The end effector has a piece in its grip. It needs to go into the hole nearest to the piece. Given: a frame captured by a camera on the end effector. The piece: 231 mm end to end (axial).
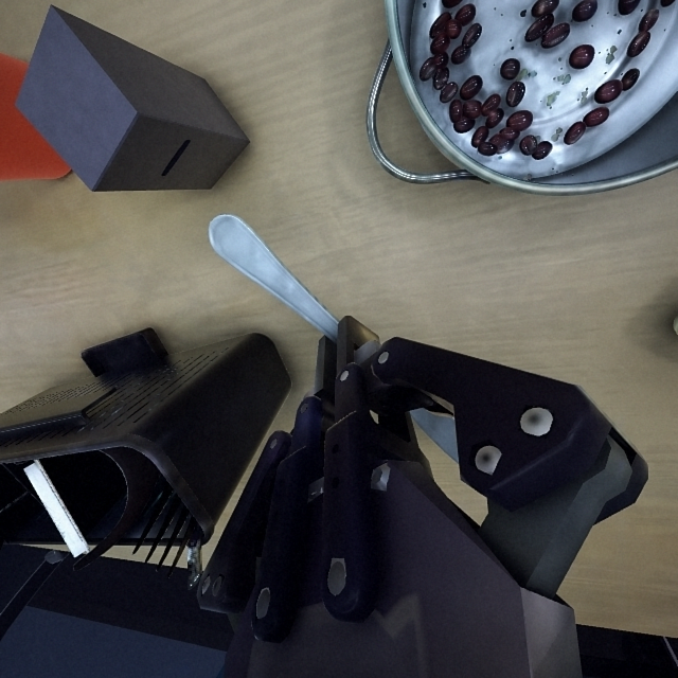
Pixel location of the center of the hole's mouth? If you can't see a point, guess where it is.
(175,158)

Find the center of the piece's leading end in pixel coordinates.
(211,221)

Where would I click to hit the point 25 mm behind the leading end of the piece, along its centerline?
(257,262)

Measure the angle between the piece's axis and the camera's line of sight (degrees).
72

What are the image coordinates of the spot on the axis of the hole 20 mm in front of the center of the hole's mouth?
(207,198)

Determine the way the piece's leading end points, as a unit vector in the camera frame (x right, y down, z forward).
[-0.73, -0.65, -0.20]

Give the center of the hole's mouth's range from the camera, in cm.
16.8 cm

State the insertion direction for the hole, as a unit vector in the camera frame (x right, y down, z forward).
[-0.60, -0.77, -0.22]

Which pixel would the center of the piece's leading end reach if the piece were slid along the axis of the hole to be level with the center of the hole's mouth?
(160,158)

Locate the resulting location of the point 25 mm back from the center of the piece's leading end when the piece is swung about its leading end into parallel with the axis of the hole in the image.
(250,269)

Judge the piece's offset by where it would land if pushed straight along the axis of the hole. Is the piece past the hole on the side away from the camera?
No

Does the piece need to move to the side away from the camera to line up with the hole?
Yes

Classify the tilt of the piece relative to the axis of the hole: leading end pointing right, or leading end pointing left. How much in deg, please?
10° left

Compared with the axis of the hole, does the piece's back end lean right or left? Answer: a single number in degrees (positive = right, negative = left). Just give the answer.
10

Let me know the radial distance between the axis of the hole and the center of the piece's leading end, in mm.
8
